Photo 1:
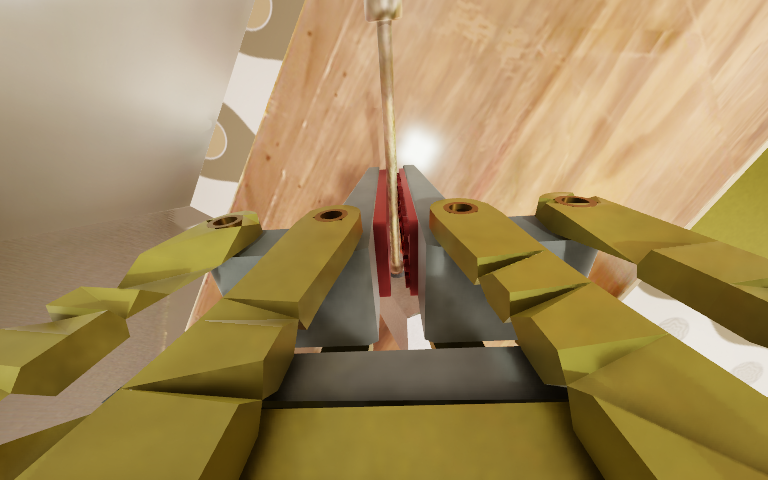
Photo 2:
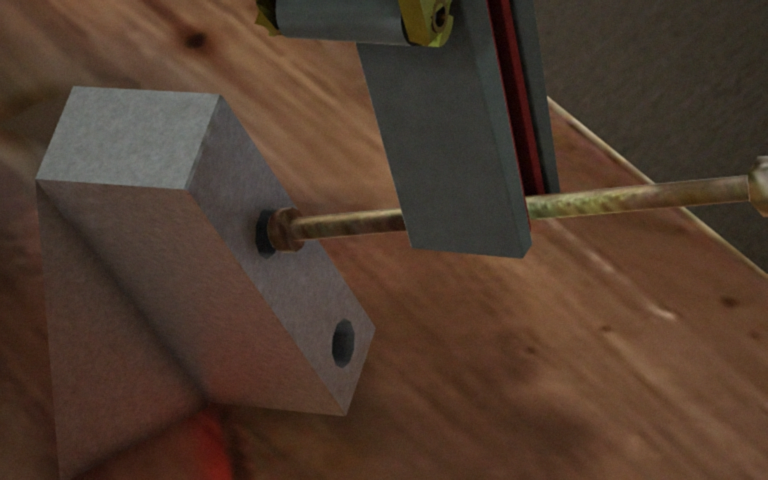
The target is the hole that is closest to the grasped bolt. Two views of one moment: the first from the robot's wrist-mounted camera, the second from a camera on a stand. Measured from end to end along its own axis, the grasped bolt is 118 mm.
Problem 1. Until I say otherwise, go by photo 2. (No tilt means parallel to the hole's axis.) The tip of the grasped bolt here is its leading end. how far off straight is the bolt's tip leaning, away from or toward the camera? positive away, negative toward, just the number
+6°

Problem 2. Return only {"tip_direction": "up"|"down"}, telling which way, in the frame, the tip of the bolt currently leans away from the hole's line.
{"tip_direction": "down"}

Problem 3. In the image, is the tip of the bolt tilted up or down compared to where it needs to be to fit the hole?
down
